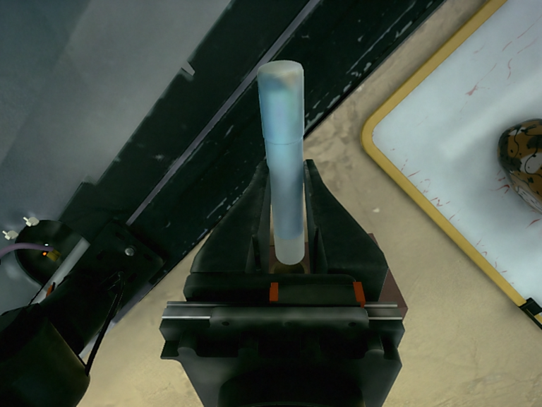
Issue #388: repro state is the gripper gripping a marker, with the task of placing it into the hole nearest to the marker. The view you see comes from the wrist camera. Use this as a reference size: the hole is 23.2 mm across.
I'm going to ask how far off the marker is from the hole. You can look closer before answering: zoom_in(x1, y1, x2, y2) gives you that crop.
zoom_in(210, 170, 370, 330)
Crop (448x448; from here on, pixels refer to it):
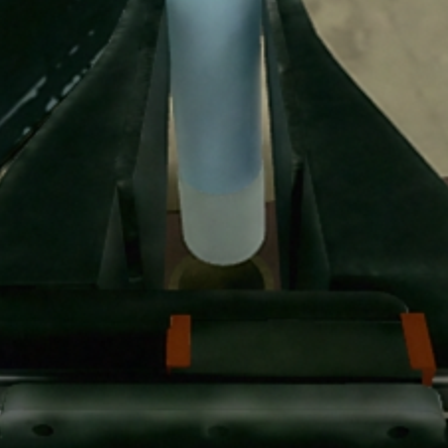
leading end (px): (224,236)
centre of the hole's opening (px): (221,286)
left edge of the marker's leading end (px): (184,239)
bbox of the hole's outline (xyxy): [177, 250, 265, 325]
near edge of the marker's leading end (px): (227,267)
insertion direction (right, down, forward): [0.10, 0.73, 0.67]
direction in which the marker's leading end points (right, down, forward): [0.08, 0.77, 0.63]
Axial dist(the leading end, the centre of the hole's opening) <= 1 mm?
no
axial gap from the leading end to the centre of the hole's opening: 19 mm
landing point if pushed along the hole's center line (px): (228,279)
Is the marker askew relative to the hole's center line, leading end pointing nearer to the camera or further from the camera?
nearer
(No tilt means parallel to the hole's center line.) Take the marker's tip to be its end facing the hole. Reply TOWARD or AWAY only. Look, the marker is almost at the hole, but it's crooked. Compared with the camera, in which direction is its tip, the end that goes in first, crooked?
TOWARD
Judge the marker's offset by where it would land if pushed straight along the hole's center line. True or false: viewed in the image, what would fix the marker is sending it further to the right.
False
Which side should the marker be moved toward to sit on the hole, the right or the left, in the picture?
left
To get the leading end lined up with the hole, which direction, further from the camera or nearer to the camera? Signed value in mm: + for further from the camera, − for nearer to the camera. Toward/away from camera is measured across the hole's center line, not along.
-2
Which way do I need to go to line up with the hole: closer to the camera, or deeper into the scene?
Closer to the camera.
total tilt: 4°
